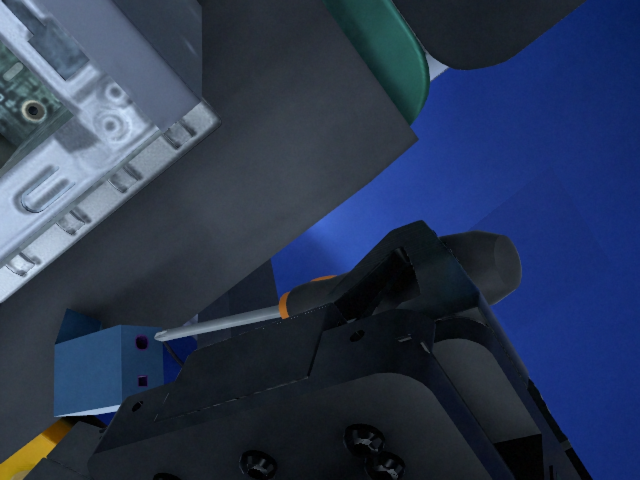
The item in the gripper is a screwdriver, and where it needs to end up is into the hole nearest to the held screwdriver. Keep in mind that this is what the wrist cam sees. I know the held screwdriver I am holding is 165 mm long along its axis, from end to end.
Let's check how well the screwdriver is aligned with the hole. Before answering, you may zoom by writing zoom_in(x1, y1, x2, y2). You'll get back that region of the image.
zoom_in(100, 300, 200, 400)
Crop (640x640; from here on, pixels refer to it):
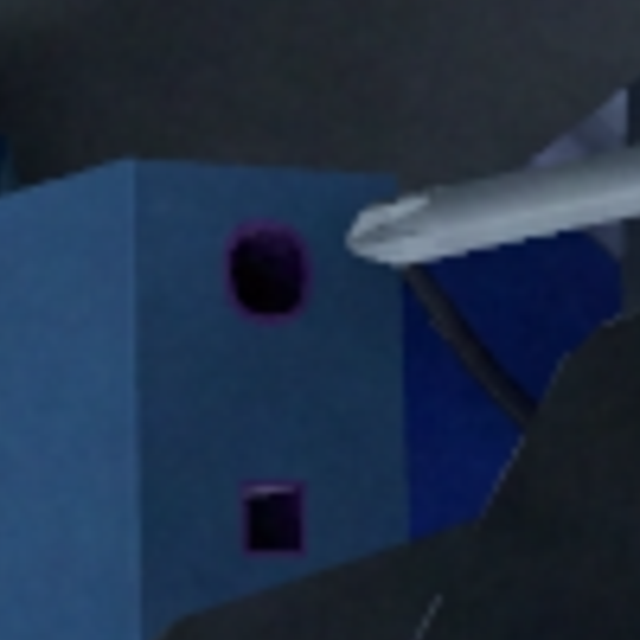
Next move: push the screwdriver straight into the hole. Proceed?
Yes. It's lined up and straight, so guide it straight in.
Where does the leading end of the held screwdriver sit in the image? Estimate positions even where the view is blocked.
(355, 240)
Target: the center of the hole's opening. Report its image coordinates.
(268, 272)
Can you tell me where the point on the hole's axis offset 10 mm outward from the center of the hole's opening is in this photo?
(356, 248)
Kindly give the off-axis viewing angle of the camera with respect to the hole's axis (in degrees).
35
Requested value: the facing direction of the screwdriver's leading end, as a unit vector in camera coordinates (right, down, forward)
[-0.74, 0.22, 0.64]
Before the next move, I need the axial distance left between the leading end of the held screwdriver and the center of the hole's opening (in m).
0.0107
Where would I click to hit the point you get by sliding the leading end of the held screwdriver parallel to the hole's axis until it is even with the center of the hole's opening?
(259, 266)
